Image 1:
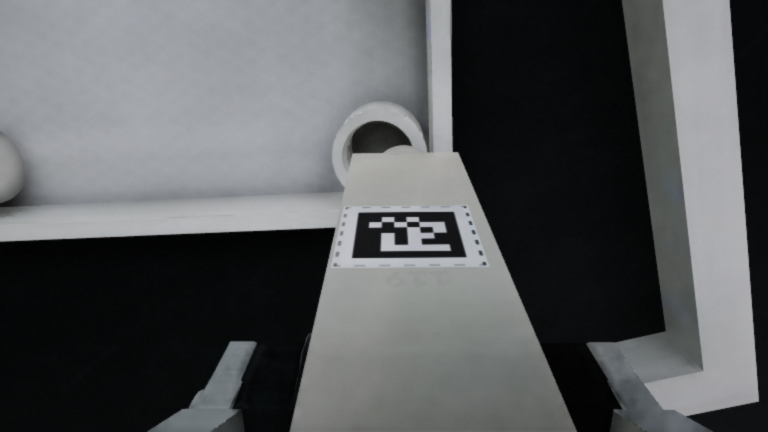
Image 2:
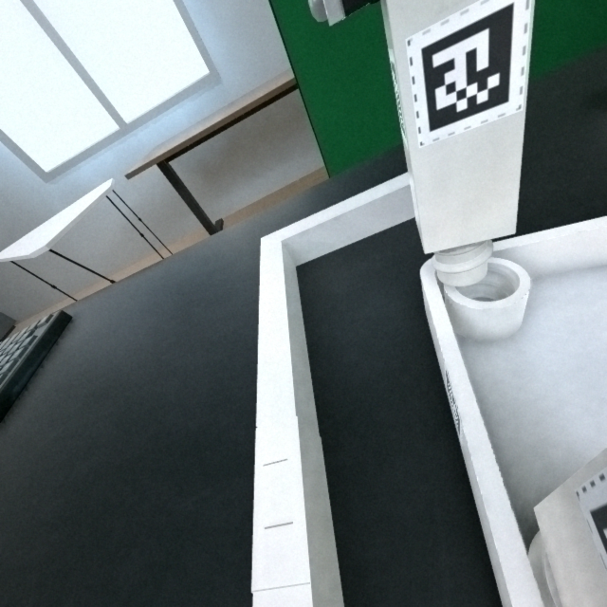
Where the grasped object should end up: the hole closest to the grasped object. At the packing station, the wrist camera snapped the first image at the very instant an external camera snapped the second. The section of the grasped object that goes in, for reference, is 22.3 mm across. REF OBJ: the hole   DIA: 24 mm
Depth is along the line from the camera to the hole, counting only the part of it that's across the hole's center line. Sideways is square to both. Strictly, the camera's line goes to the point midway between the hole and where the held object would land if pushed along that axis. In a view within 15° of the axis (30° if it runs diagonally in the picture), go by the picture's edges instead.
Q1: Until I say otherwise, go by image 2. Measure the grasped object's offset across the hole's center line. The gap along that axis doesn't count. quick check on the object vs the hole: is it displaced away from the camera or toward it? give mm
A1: away from the camera, 3 mm
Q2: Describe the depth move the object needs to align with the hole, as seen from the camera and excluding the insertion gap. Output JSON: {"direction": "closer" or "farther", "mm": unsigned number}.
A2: {"direction": "closer", "mm": 3}
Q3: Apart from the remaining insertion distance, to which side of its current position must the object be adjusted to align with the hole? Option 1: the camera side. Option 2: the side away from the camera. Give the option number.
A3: 1
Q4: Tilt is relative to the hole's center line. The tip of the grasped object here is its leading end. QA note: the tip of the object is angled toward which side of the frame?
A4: Right
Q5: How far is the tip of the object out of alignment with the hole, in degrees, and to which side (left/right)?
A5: 2 degrees, right
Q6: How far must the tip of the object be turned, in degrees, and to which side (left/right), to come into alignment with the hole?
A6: 2 degrees, left
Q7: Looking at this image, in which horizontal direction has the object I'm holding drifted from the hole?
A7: To the left.
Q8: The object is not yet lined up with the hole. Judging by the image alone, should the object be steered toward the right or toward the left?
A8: Toward the right
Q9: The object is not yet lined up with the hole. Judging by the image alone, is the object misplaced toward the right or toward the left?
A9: Toward the left
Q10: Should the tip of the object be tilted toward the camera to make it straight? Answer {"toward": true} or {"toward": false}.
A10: {"toward": false}
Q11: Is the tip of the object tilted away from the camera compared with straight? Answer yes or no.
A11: no
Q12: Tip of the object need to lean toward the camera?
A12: No
